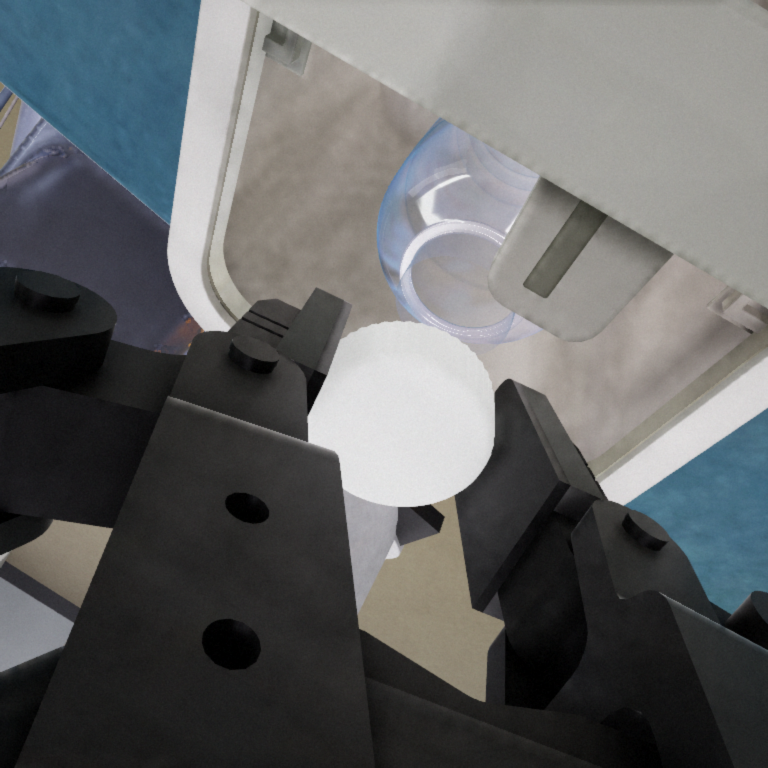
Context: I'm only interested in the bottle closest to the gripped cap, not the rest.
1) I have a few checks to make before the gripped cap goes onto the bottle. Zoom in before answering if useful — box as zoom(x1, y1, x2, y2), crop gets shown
zoom(240, 80, 650, 490)
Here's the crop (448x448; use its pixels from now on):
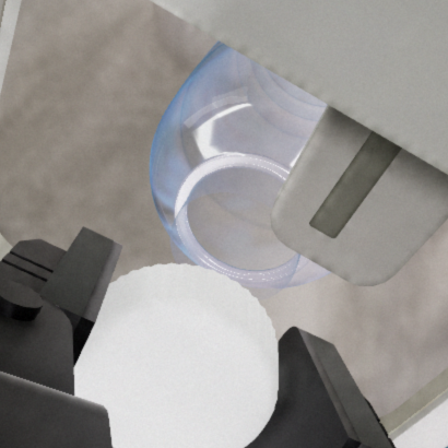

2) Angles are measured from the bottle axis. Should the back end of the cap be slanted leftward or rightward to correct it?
It should be slanted leftward.

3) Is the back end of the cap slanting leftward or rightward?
It slants rightward.

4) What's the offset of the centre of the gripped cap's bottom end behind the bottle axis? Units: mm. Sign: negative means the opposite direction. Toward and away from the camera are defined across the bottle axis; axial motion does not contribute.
-1.4

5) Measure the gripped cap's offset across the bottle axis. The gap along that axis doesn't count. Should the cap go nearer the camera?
No

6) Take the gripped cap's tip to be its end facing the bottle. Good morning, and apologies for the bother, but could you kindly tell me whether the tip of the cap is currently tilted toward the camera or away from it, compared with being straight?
Away

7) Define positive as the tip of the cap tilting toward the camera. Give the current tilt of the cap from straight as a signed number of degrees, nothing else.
-14

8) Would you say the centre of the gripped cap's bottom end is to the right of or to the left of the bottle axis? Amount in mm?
left, 1.3 mm
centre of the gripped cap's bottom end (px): [177, 350]
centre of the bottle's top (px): [244, 224]
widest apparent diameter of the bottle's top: 151 px
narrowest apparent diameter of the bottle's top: 125 px
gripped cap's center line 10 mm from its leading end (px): [171, 388]
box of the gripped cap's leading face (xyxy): [80, 262, 277, 426]
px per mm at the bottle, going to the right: 4.9
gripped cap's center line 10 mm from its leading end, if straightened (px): [157, 395]
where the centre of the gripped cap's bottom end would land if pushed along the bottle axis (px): [241, 216]
